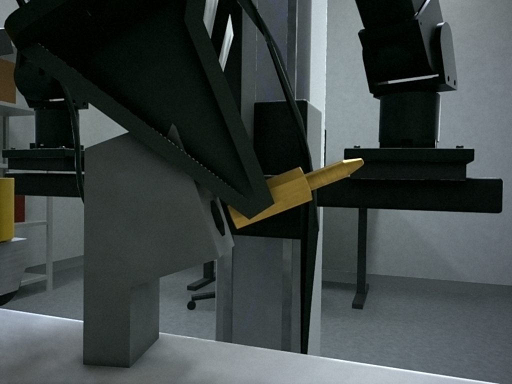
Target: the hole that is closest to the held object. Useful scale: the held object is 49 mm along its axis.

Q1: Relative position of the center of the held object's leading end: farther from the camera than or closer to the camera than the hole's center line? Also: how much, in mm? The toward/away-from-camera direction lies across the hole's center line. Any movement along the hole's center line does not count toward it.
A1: 2 mm closer
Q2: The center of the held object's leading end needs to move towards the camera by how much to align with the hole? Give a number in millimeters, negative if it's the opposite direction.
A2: -2
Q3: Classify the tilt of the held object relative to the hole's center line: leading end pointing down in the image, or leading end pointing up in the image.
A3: Down
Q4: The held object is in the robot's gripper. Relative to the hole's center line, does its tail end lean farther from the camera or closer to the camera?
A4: Farther
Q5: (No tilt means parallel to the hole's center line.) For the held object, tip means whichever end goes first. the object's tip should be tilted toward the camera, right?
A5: no
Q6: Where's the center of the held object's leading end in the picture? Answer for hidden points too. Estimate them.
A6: [230, 212]
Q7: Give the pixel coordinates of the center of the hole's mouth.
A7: [217, 217]
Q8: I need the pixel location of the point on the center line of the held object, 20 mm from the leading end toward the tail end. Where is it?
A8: [284, 191]
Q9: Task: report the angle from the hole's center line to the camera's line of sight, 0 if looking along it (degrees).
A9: 77
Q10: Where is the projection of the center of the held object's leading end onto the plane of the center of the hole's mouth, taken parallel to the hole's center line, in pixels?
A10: [216, 217]
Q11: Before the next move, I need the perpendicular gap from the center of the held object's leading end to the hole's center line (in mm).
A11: 2
